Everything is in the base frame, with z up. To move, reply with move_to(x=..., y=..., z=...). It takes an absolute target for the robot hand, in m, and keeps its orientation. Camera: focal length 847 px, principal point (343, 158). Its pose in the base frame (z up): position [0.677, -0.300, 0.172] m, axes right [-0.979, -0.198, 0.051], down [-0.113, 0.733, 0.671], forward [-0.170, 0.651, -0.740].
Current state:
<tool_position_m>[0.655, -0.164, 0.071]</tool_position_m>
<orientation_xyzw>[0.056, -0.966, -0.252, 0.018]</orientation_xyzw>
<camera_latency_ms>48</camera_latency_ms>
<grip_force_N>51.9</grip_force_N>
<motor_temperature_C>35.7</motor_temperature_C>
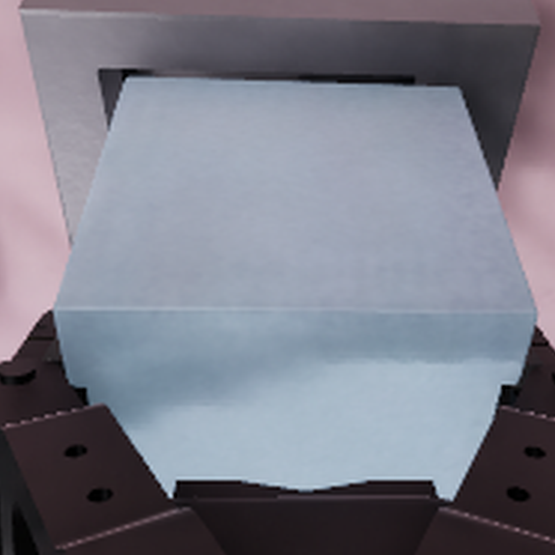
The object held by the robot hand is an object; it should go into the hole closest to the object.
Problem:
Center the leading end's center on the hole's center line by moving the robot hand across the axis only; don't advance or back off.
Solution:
move_to(x=0.660, y=-0.163, z=0.071)
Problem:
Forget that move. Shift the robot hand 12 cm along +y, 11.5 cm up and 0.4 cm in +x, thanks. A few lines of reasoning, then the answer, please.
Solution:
Now at [0.655, -0.164, 0.071]
Move by [0.004, 0.120, 0.115]
x: 0.655 + 0.004 = 0.659
y: -0.164 + 0.120 = -0.044
z: 0.071 + 0.115 = 0.186
=> move_to(x=0.659, y=-0.044, z=0.186)
